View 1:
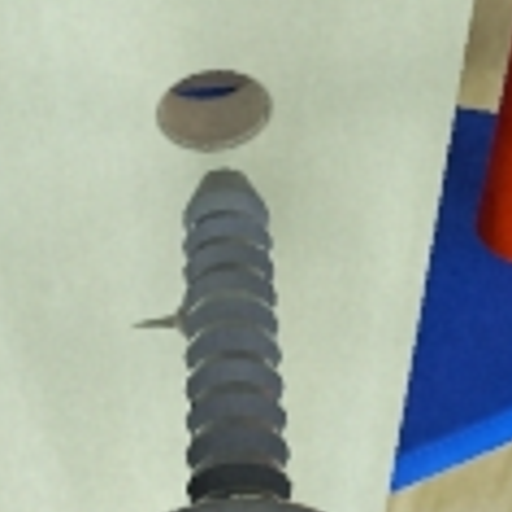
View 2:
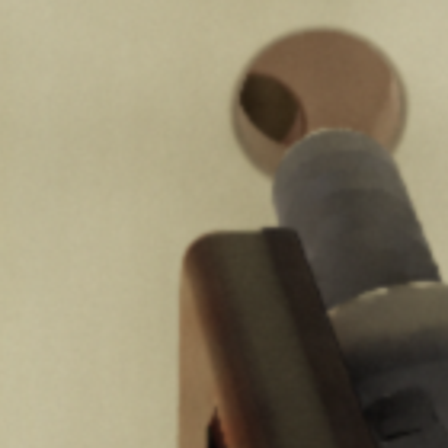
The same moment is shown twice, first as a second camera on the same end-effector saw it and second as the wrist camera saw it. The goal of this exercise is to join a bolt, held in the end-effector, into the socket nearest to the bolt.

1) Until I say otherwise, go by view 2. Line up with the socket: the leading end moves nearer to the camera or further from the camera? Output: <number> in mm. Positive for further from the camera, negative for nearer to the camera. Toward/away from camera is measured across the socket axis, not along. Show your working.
View 2: leading end at (328, 165), socket at (319, 110)
View 1: leading end at (224, 186), socket at (214, 112)
Let g be the gap along the axis, d the offset away from view 2's camera, and s the offset to the right in view 2
s ≈ -0.1 mm
In view 2 it looks 3.9 mm out along the axis: 0.32 g + 0.95 d = 3.9
In view 1 it looks 7.9 mm out along the axis: 0.72 g - 0.69 d + 0.09 s = 7.9
Solving: g = 11.3 mm, d = 0.3 mm
=> -0.3
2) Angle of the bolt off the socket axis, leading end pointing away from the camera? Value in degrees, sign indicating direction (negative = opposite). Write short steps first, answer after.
If it were straight, the bolt would be seen about 20° from end-on
It's seen about 23° from end-on
Its tail end leans 23 - 20 = 3° further from the camera, so its leading end points nearer to the camera
=> -3
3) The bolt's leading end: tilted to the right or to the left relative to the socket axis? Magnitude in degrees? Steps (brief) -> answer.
Leading end at (328, 165)
30 mm back along its center line: (389, 346)
If it were straight, that would be at (358, 327)
The difference has a component of 27.3 px to the right
At about 16.29 px/mm, that's 27.3 / 16.29 = 1.7 mm
Its tail end leans asin(1.7 / 30) = 3° that way, so its leading end points to the left
=> 3° left
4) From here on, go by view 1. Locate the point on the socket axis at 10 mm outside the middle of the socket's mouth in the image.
(223, 179)
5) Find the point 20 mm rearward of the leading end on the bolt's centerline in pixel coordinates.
(232, 340)
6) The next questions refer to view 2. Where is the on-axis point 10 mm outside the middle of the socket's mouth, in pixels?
(327, 155)
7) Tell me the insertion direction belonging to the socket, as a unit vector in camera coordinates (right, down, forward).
[0.07, -0.31, 0.95]
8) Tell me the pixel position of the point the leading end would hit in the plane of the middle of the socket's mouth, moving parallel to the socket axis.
(318, 114)
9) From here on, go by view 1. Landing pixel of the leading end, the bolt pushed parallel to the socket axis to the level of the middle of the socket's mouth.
(214, 110)
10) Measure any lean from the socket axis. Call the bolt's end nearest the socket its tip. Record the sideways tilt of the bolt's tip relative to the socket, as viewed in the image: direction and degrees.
Right, 4°
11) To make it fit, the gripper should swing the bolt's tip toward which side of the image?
Left
